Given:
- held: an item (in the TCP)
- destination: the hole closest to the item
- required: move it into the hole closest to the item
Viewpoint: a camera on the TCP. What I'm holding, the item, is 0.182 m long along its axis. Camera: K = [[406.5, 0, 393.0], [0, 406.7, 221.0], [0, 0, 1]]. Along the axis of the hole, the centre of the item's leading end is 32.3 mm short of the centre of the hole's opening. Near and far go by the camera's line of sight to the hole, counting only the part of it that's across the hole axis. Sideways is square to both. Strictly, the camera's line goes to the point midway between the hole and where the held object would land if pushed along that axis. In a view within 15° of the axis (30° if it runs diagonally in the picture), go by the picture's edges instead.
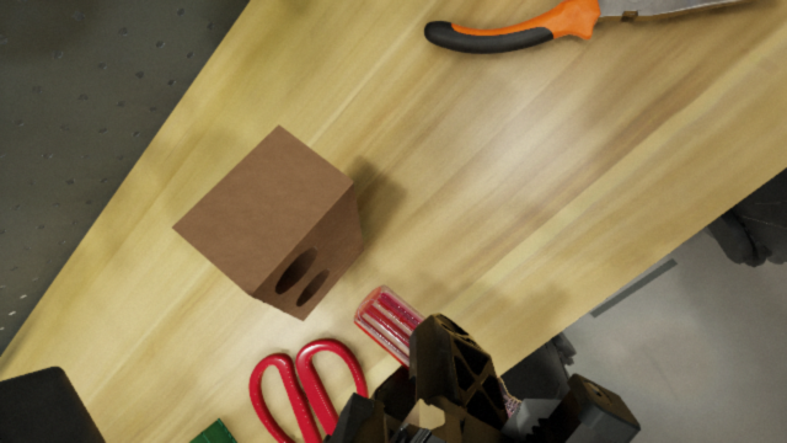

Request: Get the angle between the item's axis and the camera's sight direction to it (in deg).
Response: 76°
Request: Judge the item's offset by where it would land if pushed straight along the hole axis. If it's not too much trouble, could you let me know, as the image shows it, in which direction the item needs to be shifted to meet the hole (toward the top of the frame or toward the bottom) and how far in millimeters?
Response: Toward the bottom of the frame, 8.8 mm
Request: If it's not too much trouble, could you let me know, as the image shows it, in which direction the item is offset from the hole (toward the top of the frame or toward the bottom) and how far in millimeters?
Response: Toward the top of the frame, 8.8 mm
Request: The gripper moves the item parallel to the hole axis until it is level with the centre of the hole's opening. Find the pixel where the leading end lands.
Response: [312, 256]
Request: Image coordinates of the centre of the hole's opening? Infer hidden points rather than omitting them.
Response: [297, 270]
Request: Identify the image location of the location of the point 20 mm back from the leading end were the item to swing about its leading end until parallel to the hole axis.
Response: [402, 330]
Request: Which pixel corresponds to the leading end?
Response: [366, 301]
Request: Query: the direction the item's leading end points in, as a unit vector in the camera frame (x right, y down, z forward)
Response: [-0.77, -0.56, 0.30]
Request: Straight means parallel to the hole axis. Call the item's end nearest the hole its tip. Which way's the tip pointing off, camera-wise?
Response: Away from the camera.
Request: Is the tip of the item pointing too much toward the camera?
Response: No
